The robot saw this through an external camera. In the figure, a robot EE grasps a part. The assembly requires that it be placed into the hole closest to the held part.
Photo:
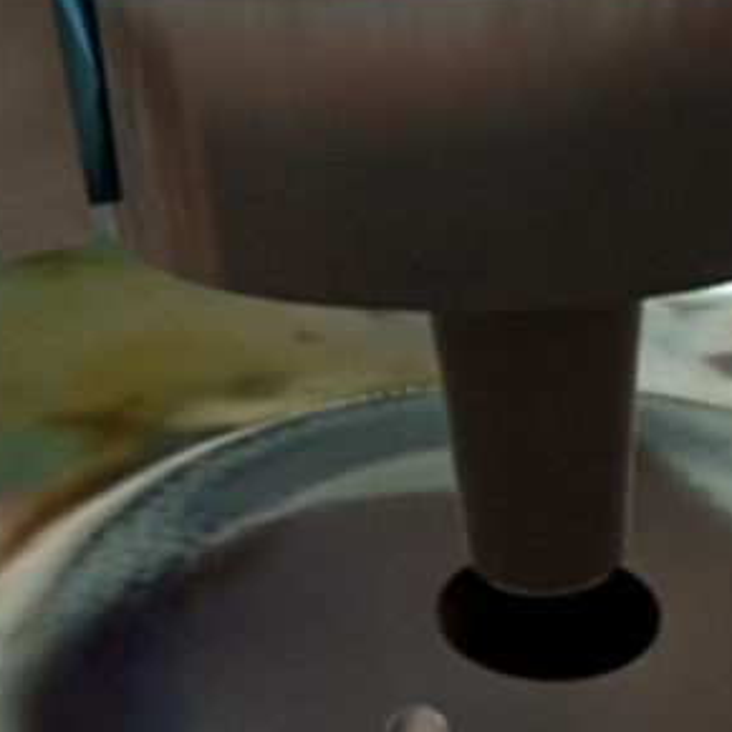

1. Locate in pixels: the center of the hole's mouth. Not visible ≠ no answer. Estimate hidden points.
x=548, y=610

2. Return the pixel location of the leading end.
x=547, y=556

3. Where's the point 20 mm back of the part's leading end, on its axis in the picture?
x=537, y=349

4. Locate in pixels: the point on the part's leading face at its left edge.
x=465, y=558

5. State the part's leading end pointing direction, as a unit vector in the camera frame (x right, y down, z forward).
[0.06, 0.86, 0.51]

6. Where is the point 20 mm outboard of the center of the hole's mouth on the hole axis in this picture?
x=556, y=420

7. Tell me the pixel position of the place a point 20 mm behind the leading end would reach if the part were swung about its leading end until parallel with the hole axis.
x=556, y=354

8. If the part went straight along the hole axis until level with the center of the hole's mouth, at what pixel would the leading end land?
x=544, y=612

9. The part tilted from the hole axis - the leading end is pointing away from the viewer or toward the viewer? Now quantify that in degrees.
2.9° toward

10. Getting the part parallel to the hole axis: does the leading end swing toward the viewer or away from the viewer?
Away

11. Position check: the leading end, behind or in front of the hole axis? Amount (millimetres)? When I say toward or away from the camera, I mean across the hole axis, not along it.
0.4 mm in front

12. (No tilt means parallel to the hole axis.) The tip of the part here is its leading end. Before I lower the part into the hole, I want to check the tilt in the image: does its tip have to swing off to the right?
No
